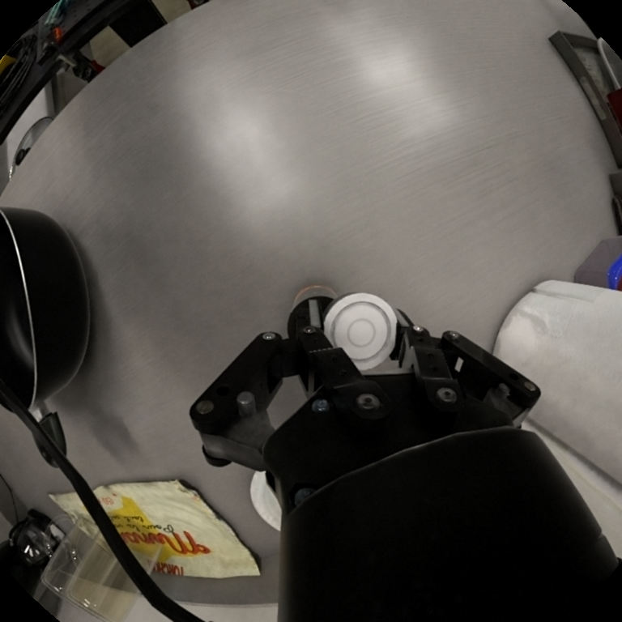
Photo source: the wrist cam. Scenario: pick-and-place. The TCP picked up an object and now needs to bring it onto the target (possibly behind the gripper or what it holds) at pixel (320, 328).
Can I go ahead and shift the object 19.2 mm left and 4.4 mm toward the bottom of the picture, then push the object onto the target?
Not yet. Swing the object's back end 4° left and 4° toward the bottom of the picture, pivoting on its leading end. Then make that move, and push it straight on.

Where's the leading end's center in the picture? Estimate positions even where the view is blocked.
(355, 328)

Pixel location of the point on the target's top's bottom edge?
(319, 359)

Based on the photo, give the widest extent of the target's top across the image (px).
66 px

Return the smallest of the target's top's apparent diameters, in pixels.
63 px

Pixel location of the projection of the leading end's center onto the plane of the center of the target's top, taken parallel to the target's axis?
(351, 321)

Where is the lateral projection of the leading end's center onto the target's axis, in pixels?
(321, 336)
